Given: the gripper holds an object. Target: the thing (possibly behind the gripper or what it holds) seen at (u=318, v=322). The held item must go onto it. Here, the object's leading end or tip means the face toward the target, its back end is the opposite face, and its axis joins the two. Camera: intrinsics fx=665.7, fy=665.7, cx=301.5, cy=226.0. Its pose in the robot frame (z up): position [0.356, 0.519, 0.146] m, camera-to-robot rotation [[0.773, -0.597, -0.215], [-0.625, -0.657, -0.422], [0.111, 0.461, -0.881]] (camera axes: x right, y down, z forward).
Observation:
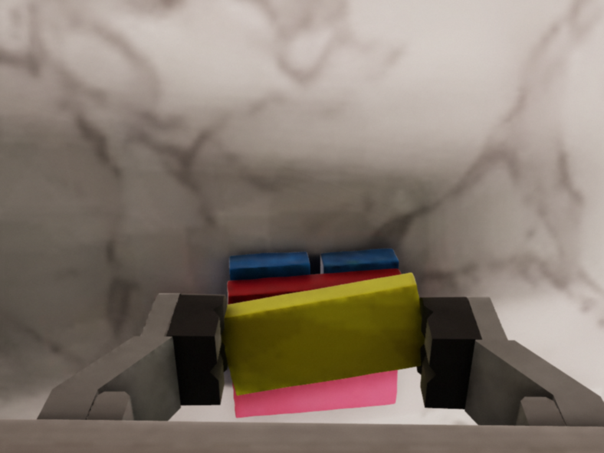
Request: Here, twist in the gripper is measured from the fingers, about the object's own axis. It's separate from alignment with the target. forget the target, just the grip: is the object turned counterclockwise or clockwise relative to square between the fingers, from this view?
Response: counterclockwise

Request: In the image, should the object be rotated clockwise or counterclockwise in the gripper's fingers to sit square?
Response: clockwise

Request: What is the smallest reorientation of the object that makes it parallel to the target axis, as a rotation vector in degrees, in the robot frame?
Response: [11, 1, 0]

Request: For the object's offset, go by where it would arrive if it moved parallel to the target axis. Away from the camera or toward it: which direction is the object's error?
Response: Toward the camera.

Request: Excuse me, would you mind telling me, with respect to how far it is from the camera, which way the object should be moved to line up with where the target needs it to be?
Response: Farther from the camera

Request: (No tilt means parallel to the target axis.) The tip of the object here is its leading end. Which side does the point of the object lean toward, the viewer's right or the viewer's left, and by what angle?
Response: The viewer's right, 6°

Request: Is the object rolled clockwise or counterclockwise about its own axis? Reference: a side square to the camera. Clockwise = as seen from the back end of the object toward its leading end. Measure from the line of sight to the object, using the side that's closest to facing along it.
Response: Counterclockwise

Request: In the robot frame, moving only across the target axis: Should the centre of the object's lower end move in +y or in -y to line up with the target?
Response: -y

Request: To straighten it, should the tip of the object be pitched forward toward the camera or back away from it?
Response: The tip should be pitched forward toward the camera.

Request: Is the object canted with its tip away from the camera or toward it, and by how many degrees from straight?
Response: Tip away from the camera, 10°

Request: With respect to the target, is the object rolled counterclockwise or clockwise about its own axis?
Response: Counterclockwise

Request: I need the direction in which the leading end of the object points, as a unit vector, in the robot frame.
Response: [0.01, -0.20, -0.98]

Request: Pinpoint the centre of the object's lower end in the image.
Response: (323, 327)

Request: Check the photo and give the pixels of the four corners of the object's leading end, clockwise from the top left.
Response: (219, 305), (412, 271), (425, 349), (239, 379)

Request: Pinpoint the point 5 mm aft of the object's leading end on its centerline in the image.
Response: (323, 338)

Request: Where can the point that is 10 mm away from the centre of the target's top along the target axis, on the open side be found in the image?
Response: (323, 348)

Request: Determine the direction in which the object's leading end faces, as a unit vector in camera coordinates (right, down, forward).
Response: [0.02, -0.33, 0.94]

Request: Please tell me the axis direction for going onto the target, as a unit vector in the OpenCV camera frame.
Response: [-0.11, -0.46, 0.88]

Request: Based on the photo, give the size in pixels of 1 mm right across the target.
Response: 4.1

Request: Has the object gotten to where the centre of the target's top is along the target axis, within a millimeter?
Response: No

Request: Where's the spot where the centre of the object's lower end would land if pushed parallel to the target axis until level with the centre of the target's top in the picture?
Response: (316, 297)

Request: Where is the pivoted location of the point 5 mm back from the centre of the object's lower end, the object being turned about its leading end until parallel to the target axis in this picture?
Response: (326, 341)
